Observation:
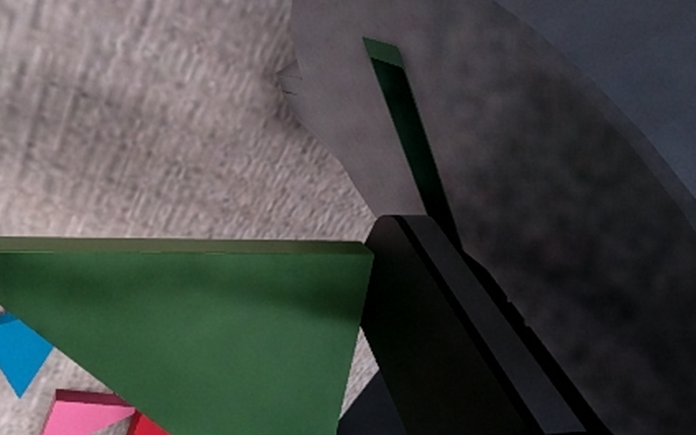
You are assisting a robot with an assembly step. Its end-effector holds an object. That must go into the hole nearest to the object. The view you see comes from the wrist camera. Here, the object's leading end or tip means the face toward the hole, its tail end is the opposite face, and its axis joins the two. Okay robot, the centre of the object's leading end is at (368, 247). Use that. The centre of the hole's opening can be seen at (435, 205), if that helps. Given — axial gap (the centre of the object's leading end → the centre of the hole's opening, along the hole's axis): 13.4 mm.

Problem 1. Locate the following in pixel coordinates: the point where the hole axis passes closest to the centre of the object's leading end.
(368, 246)

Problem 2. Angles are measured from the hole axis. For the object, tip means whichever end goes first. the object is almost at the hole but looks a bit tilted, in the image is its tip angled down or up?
its tip is angled up.

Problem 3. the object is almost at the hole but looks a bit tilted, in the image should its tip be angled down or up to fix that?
its tip should be angled down.

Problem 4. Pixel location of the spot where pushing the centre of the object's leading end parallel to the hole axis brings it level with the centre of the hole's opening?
(435, 206)

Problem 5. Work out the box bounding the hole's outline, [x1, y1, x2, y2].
[370, 56, 484, 316]

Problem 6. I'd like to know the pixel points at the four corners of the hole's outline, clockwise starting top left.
(370, 56), (403, 68), (484, 316), (455, 290)

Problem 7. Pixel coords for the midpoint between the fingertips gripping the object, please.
(167, 249)

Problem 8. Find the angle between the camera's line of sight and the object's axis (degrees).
85 deg

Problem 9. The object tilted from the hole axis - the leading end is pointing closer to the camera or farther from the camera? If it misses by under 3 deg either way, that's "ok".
closer

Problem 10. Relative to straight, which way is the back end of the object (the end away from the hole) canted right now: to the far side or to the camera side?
Far side

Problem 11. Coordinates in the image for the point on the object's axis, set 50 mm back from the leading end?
(161, 411)

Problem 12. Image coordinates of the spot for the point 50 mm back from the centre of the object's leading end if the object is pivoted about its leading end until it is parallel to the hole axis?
(139, 388)

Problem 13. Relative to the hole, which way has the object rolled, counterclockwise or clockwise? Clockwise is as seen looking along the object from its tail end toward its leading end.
counterclockwise

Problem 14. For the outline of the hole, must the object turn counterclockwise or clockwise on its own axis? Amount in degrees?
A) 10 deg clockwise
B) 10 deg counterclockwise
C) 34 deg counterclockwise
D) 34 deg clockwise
A
